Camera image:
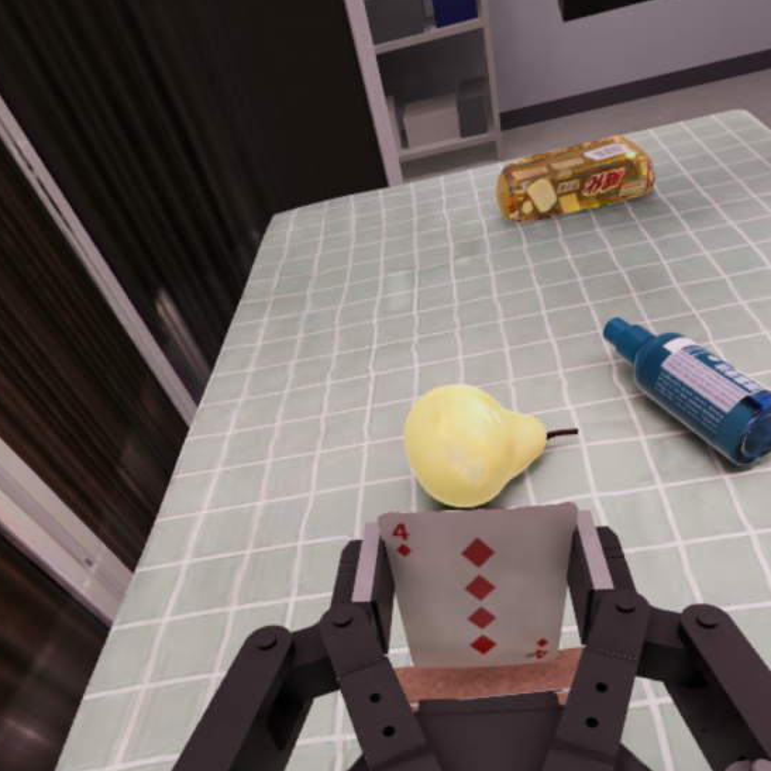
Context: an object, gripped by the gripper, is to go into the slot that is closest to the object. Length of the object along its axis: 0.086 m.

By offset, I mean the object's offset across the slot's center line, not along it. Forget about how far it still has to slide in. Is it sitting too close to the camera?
No

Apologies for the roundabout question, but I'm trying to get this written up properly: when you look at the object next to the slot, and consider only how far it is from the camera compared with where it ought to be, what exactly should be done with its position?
Move it closer to the camera

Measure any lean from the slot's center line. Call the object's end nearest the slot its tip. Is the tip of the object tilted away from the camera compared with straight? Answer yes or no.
yes

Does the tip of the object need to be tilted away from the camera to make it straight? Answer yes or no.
no

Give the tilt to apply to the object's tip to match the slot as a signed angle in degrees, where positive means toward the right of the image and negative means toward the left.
+6°

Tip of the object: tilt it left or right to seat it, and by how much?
Right by 6°
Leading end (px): (485,665)
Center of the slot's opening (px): (491,700)
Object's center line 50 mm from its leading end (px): (480,587)
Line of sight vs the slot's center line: 28°
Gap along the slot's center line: 16 mm
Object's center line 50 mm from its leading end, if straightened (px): (463,587)
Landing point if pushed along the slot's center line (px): (490,684)
